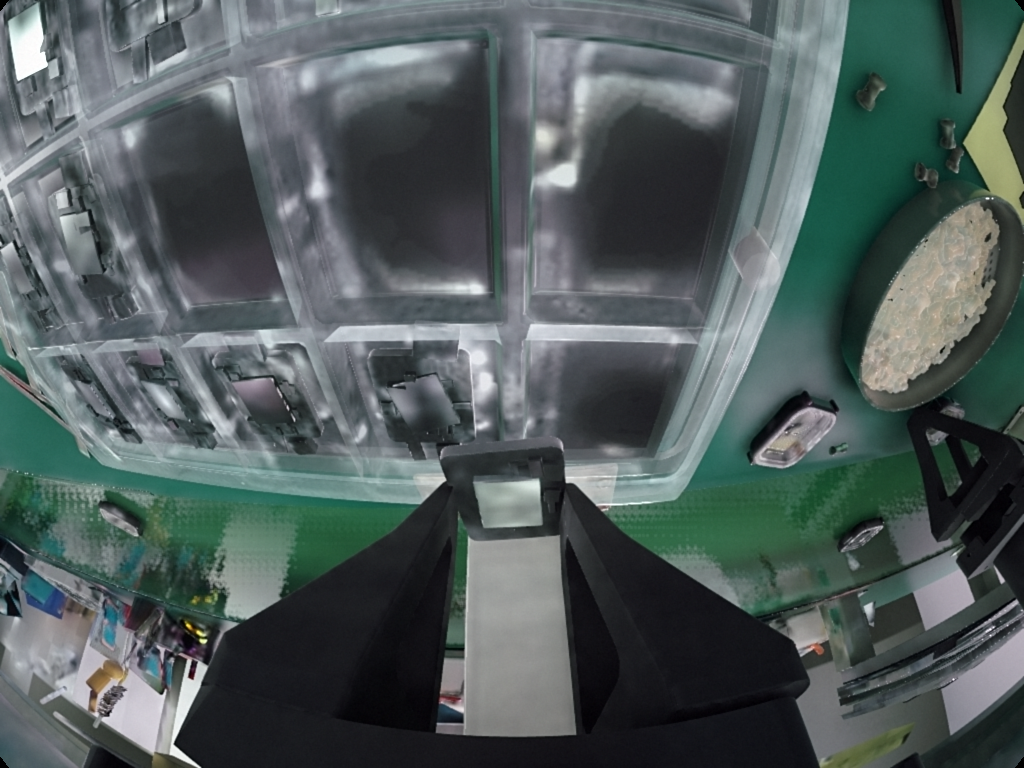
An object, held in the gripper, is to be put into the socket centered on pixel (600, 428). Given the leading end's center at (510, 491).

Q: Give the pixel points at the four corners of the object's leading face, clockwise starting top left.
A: (438, 446), (561, 434), (569, 525), (471, 532)

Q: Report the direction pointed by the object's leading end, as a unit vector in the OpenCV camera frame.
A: [0.00, -0.62, 0.79]

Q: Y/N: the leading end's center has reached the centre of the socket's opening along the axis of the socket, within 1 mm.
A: No

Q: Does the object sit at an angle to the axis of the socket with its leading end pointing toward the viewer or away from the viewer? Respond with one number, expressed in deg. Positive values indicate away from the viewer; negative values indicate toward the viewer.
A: 5.9

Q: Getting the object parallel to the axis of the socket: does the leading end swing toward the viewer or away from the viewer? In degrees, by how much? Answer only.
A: Toward, 5.9°

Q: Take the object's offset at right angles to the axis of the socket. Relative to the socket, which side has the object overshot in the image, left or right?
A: Left

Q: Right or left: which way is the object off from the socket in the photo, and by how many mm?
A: Left, 26 mm

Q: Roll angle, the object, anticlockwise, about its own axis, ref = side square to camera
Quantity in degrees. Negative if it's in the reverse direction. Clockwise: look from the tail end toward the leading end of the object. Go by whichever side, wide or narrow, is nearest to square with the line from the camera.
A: 8.5

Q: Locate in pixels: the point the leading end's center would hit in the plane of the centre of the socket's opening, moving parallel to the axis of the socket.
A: (510, 432)

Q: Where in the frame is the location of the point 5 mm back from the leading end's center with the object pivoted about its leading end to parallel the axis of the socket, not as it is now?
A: (510, 507)

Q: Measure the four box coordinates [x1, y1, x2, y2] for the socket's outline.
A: [520, 341, 704, 488]

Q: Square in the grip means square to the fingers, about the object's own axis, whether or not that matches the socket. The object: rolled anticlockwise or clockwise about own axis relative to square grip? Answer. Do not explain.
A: Anticlockwise

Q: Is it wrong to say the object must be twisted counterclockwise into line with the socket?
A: Yes

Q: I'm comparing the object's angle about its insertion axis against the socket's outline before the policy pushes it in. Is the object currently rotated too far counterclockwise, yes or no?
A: Yes.

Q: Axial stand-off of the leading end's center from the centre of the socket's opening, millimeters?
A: 20 mm

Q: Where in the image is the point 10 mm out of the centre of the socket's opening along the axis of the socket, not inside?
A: (605, 455)
